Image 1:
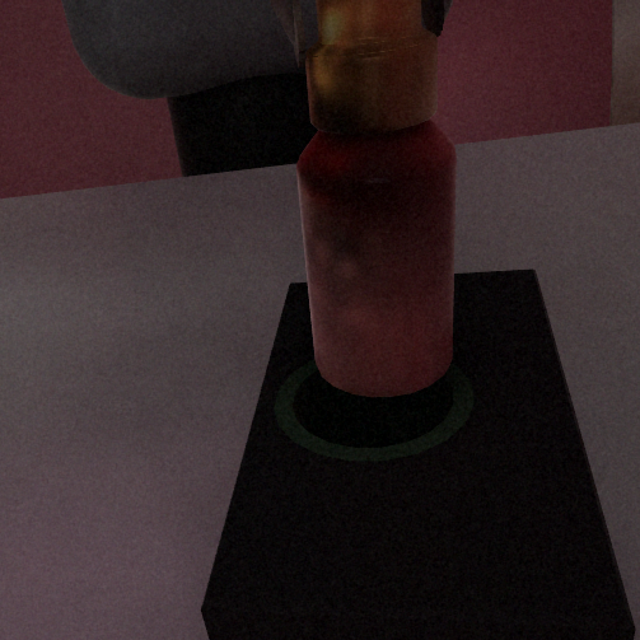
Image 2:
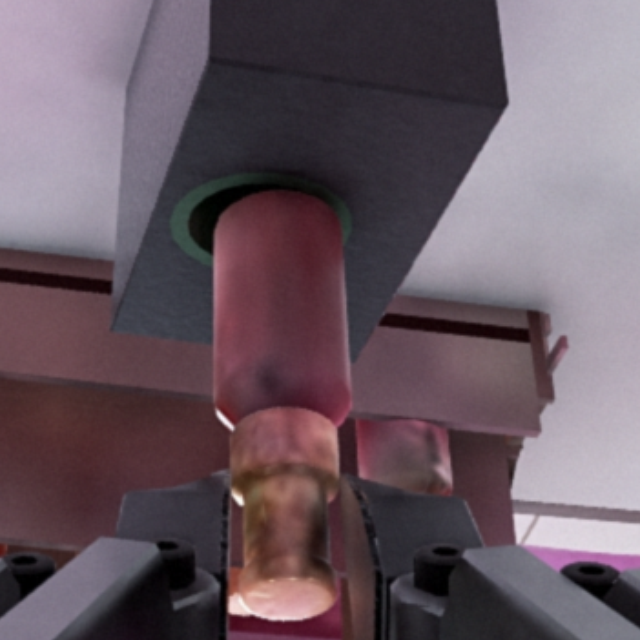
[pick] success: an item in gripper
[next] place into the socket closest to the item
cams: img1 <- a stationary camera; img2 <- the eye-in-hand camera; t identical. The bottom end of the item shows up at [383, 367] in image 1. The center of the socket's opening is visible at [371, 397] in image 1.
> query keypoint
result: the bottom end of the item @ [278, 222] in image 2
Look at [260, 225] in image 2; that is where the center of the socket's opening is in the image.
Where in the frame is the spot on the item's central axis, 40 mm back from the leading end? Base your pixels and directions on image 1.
[372, 67]
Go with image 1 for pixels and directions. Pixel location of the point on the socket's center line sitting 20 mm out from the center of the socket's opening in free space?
[362, 266]
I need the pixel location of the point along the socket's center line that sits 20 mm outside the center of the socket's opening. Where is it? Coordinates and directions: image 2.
[260, 342]
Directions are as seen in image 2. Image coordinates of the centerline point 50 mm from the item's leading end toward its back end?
[288, 541]
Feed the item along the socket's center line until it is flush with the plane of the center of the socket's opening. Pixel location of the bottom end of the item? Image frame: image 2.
[278, 211]
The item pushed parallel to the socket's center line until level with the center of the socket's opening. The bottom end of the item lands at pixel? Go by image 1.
[383, 379]
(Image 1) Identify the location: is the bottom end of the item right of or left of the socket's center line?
right
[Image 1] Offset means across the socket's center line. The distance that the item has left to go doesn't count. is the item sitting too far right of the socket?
yes
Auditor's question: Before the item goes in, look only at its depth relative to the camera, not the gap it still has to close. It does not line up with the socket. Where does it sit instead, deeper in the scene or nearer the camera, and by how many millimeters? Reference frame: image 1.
Deeper in the scene, 4.2 mm
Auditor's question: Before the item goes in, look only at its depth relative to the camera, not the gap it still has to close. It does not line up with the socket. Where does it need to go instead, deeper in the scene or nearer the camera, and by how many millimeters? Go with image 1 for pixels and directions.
Nearer the camera, 4.2 mm
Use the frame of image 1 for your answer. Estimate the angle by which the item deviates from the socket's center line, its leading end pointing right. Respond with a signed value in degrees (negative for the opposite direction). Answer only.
-0.9
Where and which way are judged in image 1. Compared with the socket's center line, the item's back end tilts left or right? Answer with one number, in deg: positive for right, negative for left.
0.9
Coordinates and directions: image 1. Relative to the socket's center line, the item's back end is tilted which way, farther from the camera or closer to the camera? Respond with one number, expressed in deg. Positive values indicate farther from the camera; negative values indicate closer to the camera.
1.7
